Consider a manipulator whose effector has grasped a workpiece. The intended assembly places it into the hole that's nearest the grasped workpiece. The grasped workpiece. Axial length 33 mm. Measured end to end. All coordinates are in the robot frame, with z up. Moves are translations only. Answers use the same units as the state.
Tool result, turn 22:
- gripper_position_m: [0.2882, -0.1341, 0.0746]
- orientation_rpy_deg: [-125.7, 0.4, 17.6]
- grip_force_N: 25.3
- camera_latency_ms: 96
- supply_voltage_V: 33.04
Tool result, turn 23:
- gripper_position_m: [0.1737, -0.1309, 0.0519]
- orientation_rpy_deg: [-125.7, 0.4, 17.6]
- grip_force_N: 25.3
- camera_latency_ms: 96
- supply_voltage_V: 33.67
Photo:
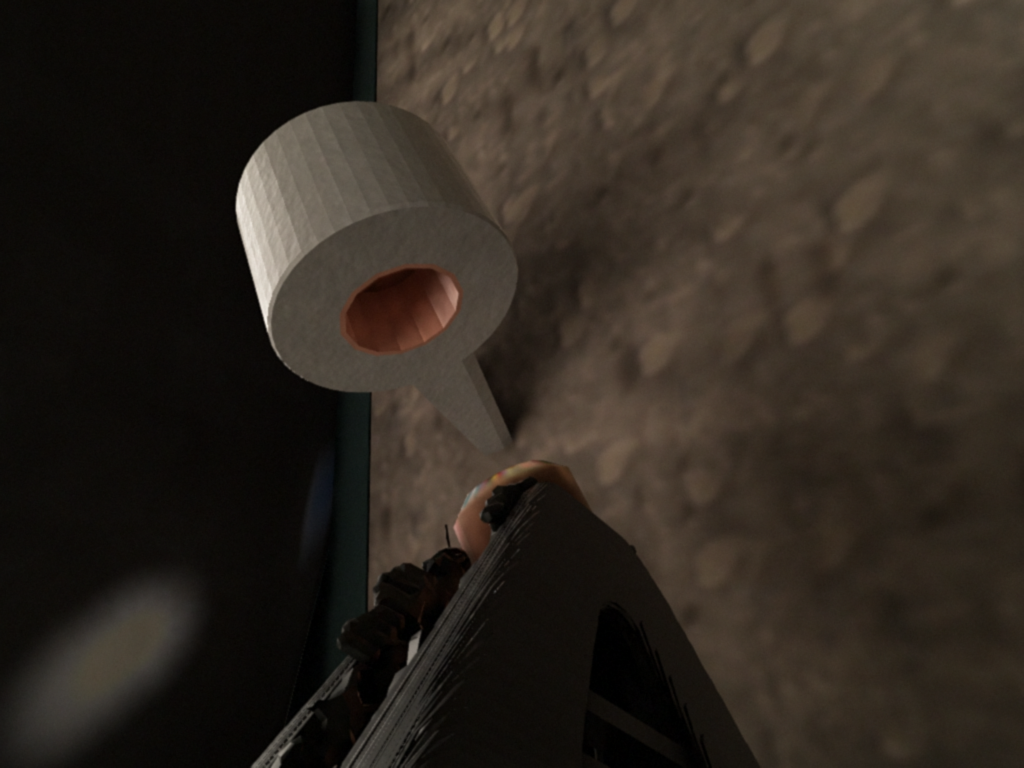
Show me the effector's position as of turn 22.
[0.2882, -0.1341, 0.0746]

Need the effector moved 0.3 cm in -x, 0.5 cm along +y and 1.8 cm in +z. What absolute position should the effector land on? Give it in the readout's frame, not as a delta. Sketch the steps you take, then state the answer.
Now at [0.1737, -0.1309, 0.0519]
Move by [-0.0030, 0.0050, 0.0180]
x: 0.1737 - 0.0030 = 0.1707
y: -0.1309 + 0.0050 = -0.1259
z: 0.0519 + 0.0180 = 0.0699
So: [0.1707, -0.1259, 0.0699]
